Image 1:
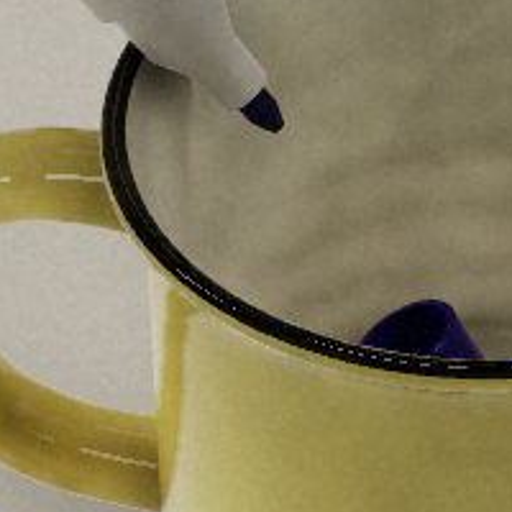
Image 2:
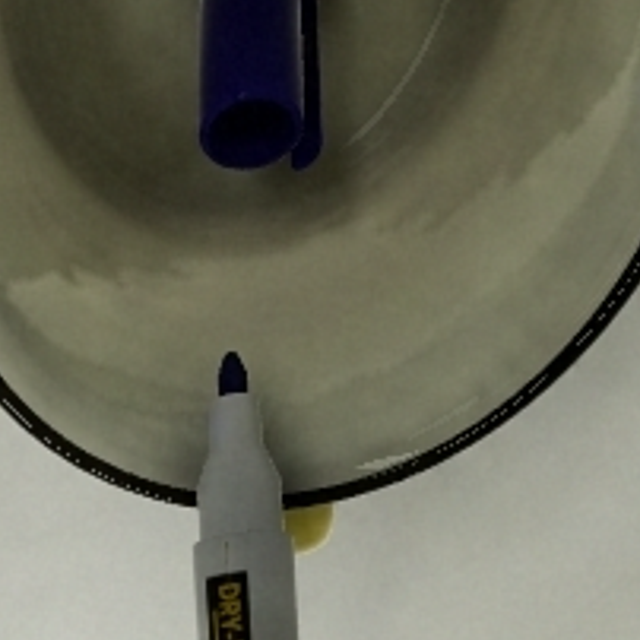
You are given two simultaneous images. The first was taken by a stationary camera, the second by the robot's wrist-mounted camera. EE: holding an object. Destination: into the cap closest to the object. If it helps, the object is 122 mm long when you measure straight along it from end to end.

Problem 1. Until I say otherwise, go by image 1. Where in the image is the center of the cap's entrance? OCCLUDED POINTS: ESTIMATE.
(403, 338)
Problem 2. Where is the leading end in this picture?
(280, 129)
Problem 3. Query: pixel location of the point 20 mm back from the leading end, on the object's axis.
(183, 24)
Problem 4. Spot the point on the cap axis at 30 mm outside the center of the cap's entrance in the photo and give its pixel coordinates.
(292, 171)
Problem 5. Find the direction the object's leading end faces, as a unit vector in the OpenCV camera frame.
[0.61, 0.63, 0.47]
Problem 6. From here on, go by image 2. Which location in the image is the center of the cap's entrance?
(250, 133)
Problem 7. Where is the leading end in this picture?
(230, 351)
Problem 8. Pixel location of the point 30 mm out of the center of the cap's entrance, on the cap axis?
(252, 320)
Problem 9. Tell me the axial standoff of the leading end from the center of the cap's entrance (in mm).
34.6 mm
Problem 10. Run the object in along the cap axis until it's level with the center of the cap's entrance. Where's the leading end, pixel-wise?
(228, 135)
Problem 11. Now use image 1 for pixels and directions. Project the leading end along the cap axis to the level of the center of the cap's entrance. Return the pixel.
(408, 322)
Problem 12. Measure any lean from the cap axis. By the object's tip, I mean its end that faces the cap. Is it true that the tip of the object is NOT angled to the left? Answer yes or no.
yes
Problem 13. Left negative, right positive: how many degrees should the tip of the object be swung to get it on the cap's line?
-8°
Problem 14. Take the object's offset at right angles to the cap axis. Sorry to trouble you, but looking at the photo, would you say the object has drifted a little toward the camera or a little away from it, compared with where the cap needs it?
away
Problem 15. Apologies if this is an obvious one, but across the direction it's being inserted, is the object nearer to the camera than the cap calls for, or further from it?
further
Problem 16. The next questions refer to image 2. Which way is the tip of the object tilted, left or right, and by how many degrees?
Left, 3 degrees
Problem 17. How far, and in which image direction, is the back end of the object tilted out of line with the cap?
3° to the right
